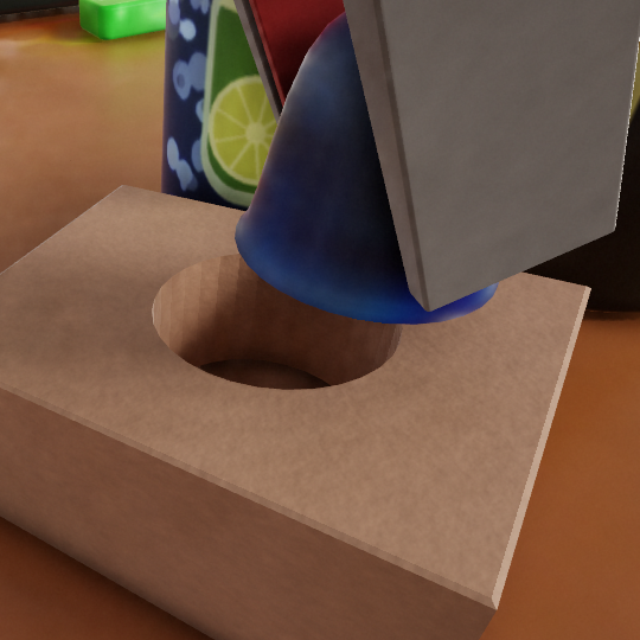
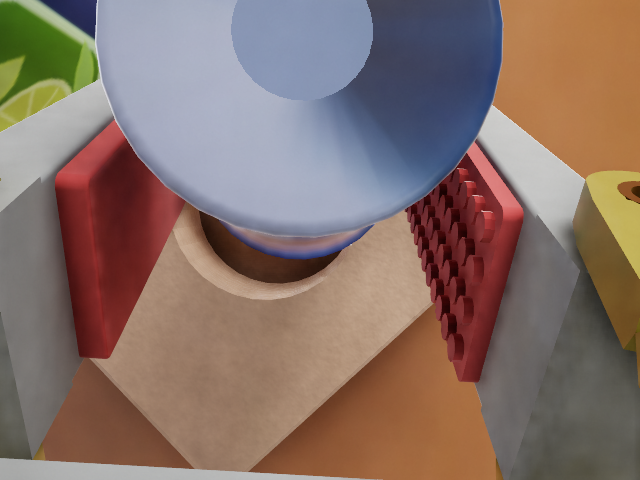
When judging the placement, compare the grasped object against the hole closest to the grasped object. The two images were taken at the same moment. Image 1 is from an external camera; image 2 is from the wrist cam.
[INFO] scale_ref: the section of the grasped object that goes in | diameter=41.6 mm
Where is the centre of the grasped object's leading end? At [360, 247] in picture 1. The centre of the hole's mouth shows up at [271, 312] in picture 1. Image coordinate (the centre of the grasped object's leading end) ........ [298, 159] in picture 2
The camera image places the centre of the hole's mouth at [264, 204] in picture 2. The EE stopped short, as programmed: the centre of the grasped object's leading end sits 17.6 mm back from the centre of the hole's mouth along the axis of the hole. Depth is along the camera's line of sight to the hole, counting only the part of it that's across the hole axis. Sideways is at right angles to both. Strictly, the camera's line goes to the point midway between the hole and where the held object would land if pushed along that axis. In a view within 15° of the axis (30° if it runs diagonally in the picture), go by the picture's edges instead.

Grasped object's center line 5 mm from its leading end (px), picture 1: [370, 221]
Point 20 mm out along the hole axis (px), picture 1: [285, 219]
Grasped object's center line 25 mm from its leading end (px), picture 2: [299, 136]
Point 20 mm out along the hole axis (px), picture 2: [252, 203]
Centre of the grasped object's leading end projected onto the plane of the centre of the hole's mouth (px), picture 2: [303, 165]
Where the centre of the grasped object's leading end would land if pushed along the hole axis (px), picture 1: [341, 331]
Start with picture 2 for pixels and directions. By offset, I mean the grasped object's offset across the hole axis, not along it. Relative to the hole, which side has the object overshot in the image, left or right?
Right
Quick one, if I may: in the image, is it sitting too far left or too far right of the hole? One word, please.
right
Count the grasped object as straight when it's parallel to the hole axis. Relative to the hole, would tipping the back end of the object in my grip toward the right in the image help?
No
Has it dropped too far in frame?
No
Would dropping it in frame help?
Yes
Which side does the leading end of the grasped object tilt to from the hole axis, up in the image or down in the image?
Down
